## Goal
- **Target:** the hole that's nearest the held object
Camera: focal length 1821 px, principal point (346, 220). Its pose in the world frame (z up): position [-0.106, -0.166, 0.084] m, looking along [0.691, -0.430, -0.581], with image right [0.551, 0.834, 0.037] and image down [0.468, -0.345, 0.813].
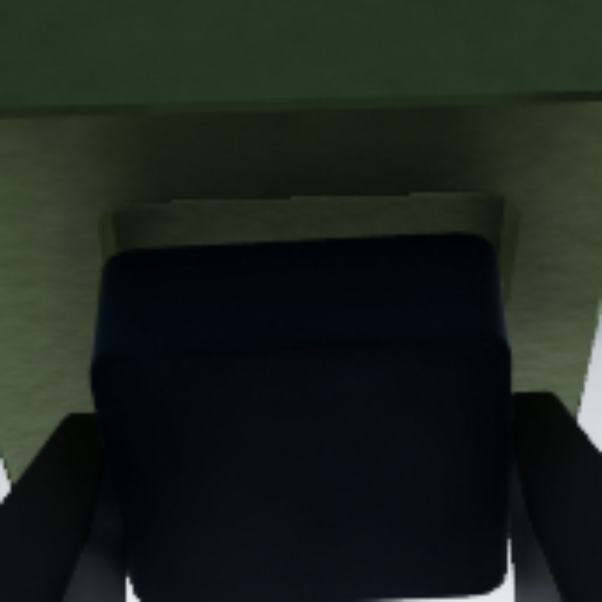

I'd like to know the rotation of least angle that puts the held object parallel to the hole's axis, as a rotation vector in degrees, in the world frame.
[7, 11, 0]

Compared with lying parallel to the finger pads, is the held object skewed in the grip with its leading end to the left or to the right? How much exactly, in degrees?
0 degrees

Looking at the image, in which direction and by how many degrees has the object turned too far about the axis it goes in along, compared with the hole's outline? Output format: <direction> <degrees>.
counterclockwise 2

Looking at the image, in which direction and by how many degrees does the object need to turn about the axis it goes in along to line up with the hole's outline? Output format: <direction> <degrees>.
clockwise 2

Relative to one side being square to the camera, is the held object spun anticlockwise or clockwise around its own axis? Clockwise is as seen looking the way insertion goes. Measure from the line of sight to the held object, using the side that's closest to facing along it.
Anticlockwise

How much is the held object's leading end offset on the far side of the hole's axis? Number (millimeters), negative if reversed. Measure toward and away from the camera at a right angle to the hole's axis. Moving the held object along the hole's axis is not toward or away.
0.3

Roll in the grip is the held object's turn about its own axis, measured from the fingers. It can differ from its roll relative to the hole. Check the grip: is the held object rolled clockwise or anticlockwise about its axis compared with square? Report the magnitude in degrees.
0 degrees

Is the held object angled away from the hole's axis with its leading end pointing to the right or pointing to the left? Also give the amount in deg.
Right, 1 degree

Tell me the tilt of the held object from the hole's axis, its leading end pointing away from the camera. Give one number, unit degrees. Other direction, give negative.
13

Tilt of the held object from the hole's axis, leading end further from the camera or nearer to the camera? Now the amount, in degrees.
Further, 13 degrees

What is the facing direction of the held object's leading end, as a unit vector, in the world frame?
[0.20, -0.11, -0.97]

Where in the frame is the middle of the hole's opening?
(311, 313)

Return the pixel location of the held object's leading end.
(309, 376)

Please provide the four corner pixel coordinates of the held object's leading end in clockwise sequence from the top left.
(94, 246), (500, 225), (496, 490), (143, 507)

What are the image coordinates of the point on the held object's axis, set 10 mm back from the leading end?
(310, 467)

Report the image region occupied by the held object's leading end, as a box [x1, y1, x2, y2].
[94, 225, 500, 507]

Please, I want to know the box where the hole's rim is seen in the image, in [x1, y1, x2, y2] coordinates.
[92, 190, 523, 417]

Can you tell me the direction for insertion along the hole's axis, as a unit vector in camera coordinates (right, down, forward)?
[-0.04, -0.81, 0.58]

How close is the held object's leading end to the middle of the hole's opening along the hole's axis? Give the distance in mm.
6.1 mm

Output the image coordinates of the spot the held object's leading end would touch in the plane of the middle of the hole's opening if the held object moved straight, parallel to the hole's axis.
(307, 315)

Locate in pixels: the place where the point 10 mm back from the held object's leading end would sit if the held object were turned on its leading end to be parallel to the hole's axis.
(312, 483)
